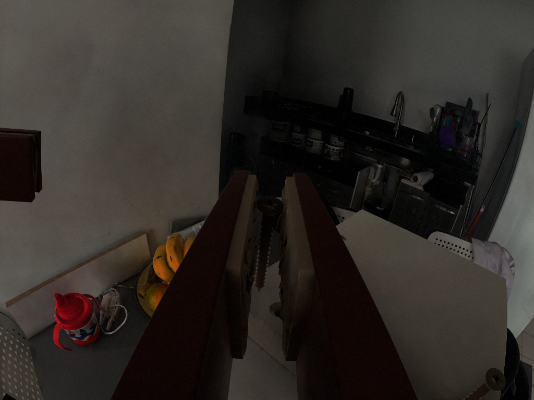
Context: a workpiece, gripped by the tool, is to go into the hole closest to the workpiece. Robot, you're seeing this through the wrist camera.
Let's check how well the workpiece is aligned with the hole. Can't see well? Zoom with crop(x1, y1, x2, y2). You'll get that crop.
crop(190, 180, 340, 330)
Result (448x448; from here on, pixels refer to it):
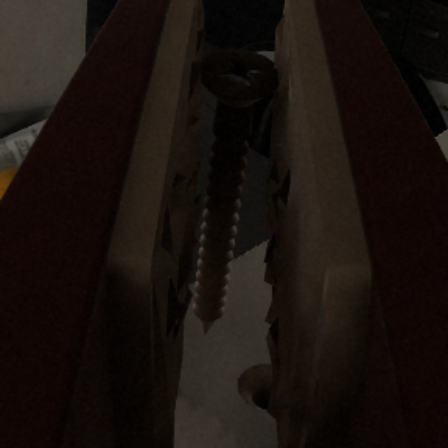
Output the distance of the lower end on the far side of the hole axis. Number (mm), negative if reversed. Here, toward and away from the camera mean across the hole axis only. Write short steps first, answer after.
Lower end at (205, 334), hole at (269, 387)
Gap along the axis ≈ 5.1 mm
Pushed straight in, it lands at (201, 363)
Its miss has a component of 12.0 px to the far side
Scale that way ≈ 6.16 px/mm
Offset = 12.0 / 6.16 = 1.9 mm
Answer: +1.9
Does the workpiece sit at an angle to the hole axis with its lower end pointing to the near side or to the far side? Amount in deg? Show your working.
If it were straight, the workpiece would be seen about 44° from end-on
It's seen about 38° from end-on
Its upper end leans 44 - 38 = 6° to the near side, so its lower end points to the far side
Answer: Far side, 6°
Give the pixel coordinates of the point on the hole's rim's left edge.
(242, 382)
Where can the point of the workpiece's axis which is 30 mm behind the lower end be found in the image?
(231, 131)
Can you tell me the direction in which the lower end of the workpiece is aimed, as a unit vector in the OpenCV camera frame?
[-0.10, 0.84, 0.53]
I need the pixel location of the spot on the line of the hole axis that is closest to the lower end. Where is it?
(276, 358)
